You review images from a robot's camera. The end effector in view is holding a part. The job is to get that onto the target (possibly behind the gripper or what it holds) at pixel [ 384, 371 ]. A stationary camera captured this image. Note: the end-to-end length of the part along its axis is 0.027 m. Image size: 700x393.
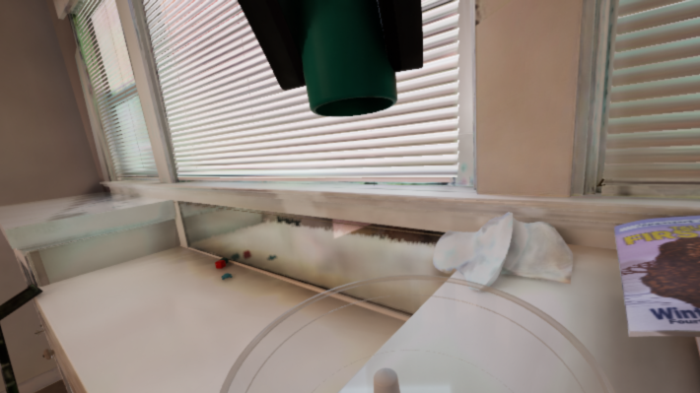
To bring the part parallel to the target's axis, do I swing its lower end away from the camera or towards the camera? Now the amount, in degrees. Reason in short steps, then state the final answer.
If it were straight, the part would be seen about 96° from end-on
It's seen about 103° from end-on
Its top leans 103 - 96 = 7° away from the camera, so its lower end points towards the camera
Answer: Away, 7°
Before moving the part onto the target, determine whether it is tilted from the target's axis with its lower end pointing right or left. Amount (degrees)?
Right, 2°
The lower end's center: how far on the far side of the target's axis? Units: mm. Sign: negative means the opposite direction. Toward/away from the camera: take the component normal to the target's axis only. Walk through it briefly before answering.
Lower end at [355, 108], target at [384, 371]
Gap along the axis ≈ 62.4 mm
Pushed straight on, it lands at [380, 361]
Its miss has a component of 11.3 px away from the camera
Scale that way ≈ 2.91 px/mm
Offset = 11.3 / 2.91 = 3.9 mm
Answer: 3.9
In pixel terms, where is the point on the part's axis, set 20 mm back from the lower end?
[342, 6]
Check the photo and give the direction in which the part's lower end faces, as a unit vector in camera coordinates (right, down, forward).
[0.12, 0.99, 0.11]
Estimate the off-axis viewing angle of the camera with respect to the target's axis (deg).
48°
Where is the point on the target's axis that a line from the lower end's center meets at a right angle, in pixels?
[359, 105]
